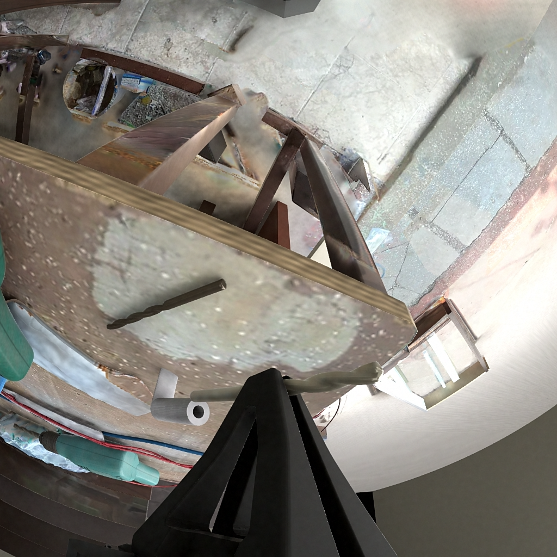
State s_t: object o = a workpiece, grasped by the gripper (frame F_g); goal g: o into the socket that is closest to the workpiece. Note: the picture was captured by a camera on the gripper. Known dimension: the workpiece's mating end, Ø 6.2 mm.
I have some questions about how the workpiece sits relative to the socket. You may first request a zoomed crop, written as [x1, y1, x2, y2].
[150, 340, 250, 440]
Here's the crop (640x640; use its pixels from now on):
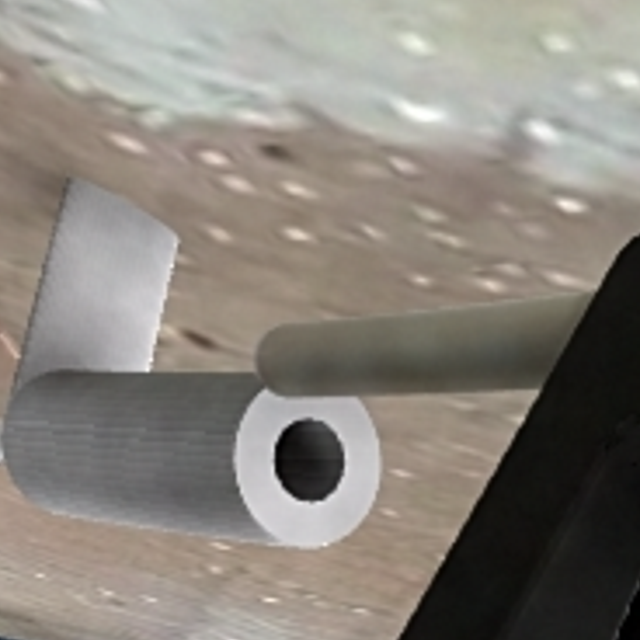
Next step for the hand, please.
Swing the workpiece's rear end 5° away from the camera, pivoting on its leading end. Shift the workpiece 8 mm down in the image and 5 mm away from the camera. Then guide it straight in.
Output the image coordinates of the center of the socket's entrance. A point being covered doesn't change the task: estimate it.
(309, 460)
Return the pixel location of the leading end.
(286, 360)
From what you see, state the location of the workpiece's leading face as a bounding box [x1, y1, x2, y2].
[253, 323, 319, 397]
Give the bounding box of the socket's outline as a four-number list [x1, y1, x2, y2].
[272, 417, 345, 502]
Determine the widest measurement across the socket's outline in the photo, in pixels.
85 px
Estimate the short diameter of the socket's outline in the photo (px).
71 px
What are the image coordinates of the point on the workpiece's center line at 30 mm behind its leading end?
(504, 345)
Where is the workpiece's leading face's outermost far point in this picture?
(320, 361)
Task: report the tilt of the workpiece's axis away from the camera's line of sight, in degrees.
29°
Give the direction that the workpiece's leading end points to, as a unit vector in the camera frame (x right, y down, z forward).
[-0.71, 0.35, 0.61]
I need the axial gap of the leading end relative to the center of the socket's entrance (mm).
5 mm
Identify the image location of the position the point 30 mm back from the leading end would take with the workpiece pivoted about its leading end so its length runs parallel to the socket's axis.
(535, 352)
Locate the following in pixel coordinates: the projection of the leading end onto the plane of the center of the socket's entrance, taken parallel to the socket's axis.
(255, 361)
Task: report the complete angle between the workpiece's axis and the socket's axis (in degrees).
5°
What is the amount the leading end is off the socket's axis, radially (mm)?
10 mm
